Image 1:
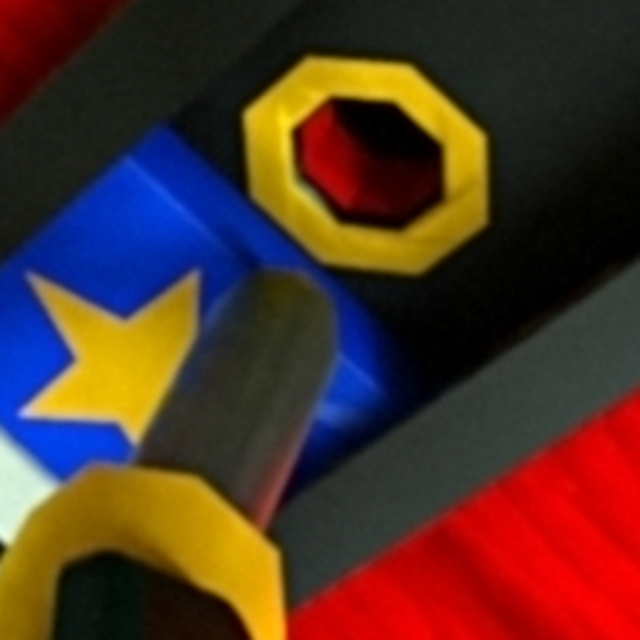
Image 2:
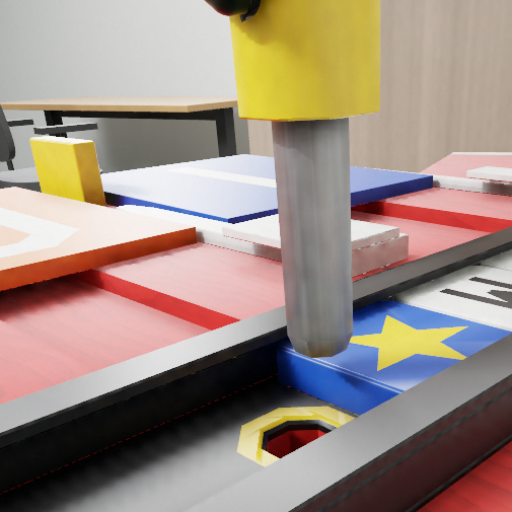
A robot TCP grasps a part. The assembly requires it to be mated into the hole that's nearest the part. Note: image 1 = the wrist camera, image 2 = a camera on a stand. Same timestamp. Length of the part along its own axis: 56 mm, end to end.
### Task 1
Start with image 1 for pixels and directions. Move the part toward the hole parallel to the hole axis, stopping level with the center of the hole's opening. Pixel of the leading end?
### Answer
[328, 228]
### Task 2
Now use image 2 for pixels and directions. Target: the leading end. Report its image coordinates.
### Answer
[321, 348]
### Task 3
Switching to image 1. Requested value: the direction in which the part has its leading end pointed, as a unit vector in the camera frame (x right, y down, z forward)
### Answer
[0.39, -0.44, 0.81]
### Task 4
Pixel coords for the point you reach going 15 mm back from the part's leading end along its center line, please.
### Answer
[227, 429]
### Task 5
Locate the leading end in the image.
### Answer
[287, 308]
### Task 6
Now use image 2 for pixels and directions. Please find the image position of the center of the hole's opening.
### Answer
[302, 436]
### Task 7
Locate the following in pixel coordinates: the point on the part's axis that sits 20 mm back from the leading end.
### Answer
[314, 201]
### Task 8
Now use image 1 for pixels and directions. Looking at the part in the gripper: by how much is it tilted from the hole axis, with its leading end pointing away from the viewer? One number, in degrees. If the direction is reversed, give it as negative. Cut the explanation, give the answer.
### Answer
2
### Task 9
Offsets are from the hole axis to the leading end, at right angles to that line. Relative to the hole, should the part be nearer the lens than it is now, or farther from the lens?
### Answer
Nearer
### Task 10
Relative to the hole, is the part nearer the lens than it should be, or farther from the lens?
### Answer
Farther
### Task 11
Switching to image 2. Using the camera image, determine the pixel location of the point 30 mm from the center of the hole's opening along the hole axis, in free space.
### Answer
[291, 218]
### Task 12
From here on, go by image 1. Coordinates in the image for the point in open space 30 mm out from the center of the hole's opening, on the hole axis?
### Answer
[244, 405]
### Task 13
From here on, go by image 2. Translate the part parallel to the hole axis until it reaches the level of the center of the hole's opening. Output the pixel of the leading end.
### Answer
[323, 416]
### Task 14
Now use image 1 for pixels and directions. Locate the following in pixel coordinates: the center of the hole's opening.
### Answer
[364, 167]
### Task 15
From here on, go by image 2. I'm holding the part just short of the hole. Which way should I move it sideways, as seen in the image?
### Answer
Left.
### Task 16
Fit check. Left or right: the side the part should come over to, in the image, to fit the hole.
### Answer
Left
